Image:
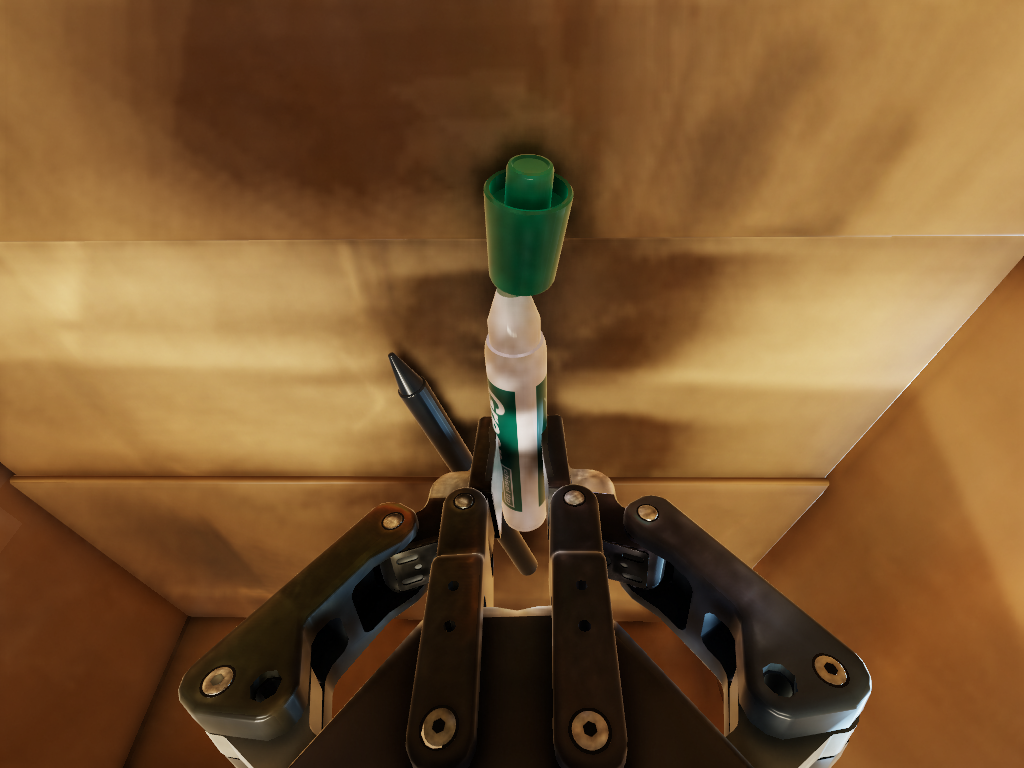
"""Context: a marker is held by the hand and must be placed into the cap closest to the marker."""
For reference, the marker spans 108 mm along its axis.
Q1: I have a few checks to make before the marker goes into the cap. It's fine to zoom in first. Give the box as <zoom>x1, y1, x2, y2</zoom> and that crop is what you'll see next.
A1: <zoom>410, 230, 660, 480</zoom>
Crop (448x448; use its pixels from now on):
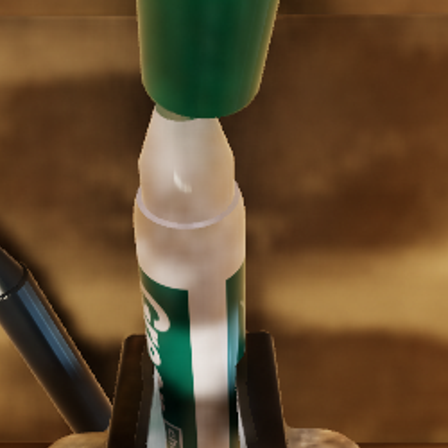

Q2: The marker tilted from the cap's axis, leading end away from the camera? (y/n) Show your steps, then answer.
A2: Leading end at x=182, y=105
50 mm back along its center line: x=196, y=336
If it were straight, that would be at x=169, y=318
The difference has a component of 18.2 px toward the camera
At about 4.35 px/mm, that's 18.2 / 4.35 = 4.2 mm
Its back end leans asin(4.2 / 50) = 5° that way, so its leading end points away from the camera
So: Yes

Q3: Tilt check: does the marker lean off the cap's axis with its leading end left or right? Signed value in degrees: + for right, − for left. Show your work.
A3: Leading end at x=182, y=105
50 mm back along its center line: x=196, y=336
If it were straight, that would be at x=169, y=318
The difference has a component of 27.6 px right
At about 5.45 px/mm, that's 27.6 / 5.45 = 5.1 mm
Its back end leans asin(5.1 / 50) = 6° that way, so its leading end points left
So: -6

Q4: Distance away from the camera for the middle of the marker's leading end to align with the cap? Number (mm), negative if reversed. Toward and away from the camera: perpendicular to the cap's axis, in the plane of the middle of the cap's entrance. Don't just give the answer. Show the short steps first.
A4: Leading end at x=182, y=105, cap at x=200, y=81
Gap along the axis ≈ 5.5 mm
Pushed straight in, it lands at x=184, y=74
Its miss has a component of 6.3 px away from the camera
Scale that way ≈ 4.49 px/mm
Offset = 6.3 / 4.49 = 1.4 mm
So: -1.4

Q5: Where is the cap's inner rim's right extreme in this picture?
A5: x=253, y=85

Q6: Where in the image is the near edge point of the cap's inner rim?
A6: x=198, y=115

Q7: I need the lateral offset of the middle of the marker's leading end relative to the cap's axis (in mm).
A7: 2.7 mm
